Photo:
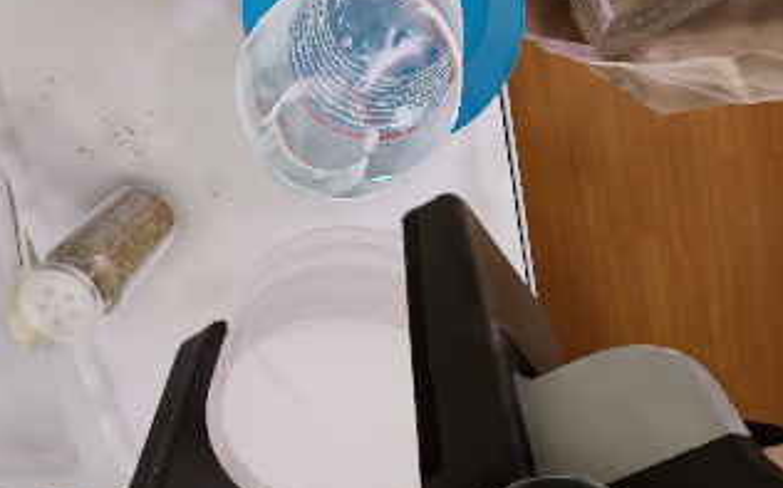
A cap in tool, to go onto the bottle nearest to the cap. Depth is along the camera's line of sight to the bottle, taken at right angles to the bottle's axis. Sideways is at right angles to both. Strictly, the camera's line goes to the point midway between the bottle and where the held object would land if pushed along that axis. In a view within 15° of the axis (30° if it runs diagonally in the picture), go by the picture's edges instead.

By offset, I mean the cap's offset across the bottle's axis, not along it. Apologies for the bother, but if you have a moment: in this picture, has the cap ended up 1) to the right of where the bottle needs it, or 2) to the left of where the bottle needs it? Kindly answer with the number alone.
1
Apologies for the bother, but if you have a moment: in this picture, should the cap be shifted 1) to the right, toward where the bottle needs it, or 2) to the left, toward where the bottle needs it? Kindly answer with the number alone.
2
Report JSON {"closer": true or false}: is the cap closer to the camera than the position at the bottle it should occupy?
{"closer": true}
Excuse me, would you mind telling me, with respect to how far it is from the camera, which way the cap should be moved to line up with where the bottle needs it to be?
Farther from the camera
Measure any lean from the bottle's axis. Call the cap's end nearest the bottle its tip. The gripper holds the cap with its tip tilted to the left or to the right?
The tip is tilted to the left.
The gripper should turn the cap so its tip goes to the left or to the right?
So the tip goes to the right.
